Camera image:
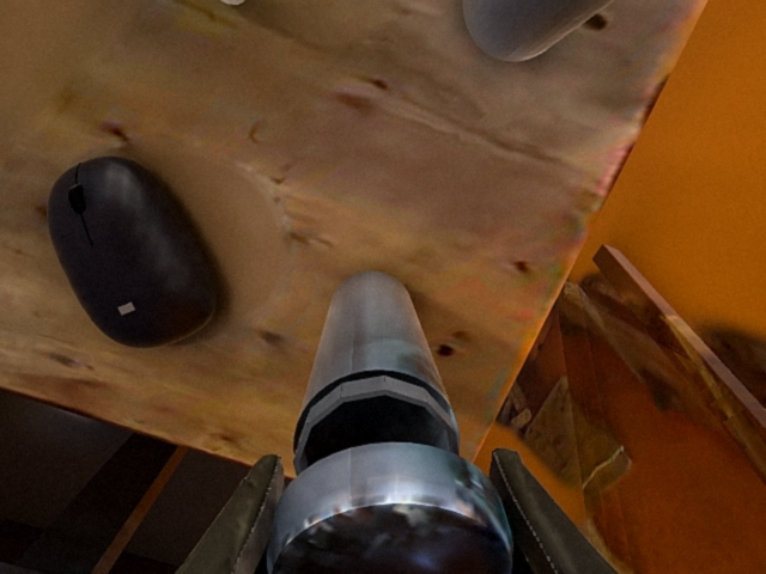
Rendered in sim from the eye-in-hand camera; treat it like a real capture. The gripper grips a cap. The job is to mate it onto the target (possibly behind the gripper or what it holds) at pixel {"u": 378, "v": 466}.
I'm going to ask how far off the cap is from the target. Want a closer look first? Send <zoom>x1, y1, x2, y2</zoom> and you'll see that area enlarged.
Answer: <zoom>180, 214, 540, 574</zoom>
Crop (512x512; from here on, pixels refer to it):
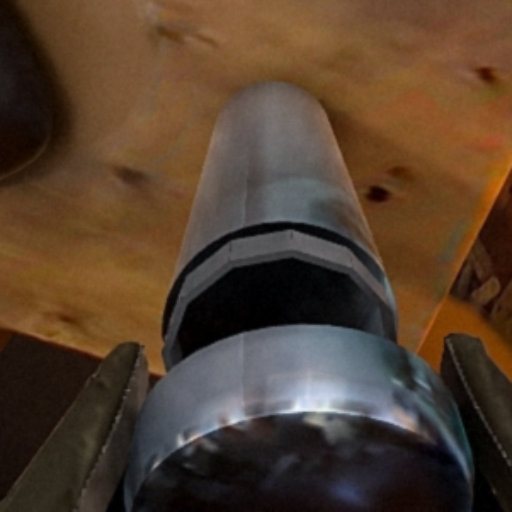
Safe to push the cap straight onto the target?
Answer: Not yet. Tilt the cap's back end 12.5° closer to the camera, pivoting on its leading end. Shift the cap 1.6 mm left and 3.6 mm farther from the camera. Then push it straight on.
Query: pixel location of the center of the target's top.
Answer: (282,358)
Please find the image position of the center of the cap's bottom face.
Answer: (297,444)
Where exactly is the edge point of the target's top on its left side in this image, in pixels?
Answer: (162,366)
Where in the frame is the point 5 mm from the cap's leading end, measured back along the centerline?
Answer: (299,479)
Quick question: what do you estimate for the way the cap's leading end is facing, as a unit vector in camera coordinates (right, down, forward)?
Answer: [-0.04, -0.45, 0.89]
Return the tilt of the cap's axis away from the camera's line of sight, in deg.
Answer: 55.1
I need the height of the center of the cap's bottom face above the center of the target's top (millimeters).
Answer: 23.8
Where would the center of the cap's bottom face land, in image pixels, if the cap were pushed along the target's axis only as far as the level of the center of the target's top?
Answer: (290,340)
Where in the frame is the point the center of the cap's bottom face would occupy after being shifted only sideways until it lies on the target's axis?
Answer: (286,466)
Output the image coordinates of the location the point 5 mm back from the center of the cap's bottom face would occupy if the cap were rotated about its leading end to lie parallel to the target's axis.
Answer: (299,473)
